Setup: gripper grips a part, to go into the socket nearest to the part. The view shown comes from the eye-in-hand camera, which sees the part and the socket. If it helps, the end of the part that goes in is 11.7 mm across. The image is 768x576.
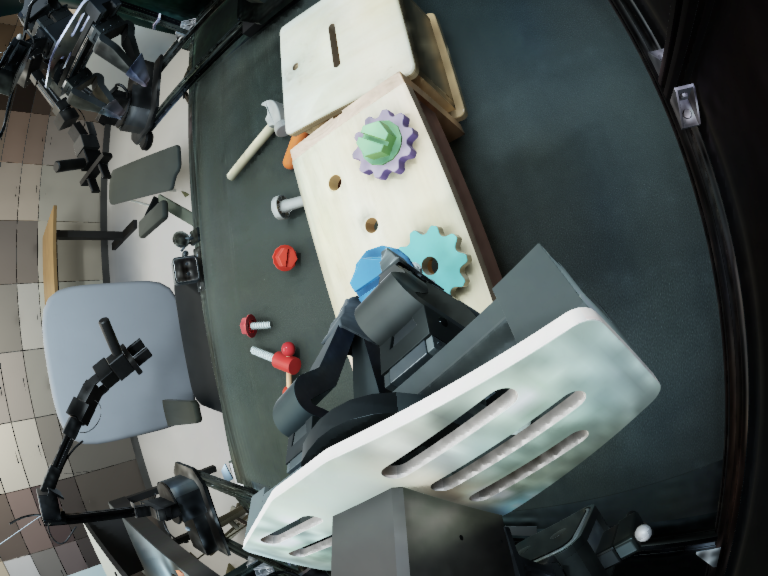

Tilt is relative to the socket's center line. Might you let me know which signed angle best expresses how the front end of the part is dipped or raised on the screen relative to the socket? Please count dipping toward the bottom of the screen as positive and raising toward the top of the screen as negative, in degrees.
-5°
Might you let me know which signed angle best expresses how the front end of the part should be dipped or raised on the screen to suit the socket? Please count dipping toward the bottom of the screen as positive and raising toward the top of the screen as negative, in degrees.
+5°
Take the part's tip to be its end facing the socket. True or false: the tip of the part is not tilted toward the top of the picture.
False
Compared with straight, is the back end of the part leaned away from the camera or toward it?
Toward the camera
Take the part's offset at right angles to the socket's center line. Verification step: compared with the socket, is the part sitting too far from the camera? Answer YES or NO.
YES
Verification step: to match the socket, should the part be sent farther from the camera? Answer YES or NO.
NO
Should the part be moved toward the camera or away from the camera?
toward the camera
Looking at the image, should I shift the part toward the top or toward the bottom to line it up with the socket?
Shift it toward the top of the image.
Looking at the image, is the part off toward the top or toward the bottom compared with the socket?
It's off toward the bottom of the image.
